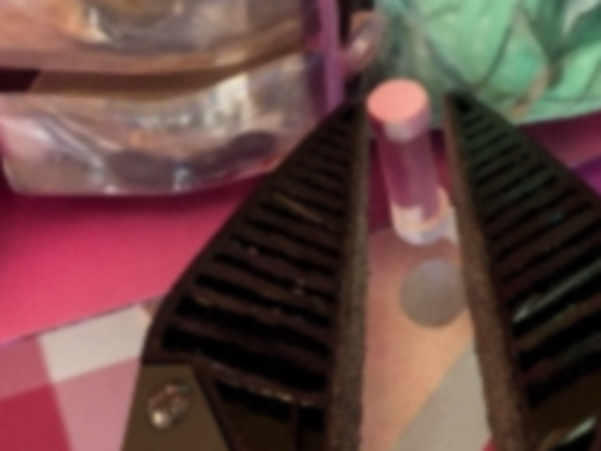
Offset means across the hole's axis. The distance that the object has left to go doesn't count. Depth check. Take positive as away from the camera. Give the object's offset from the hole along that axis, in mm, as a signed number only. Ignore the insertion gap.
+4.3
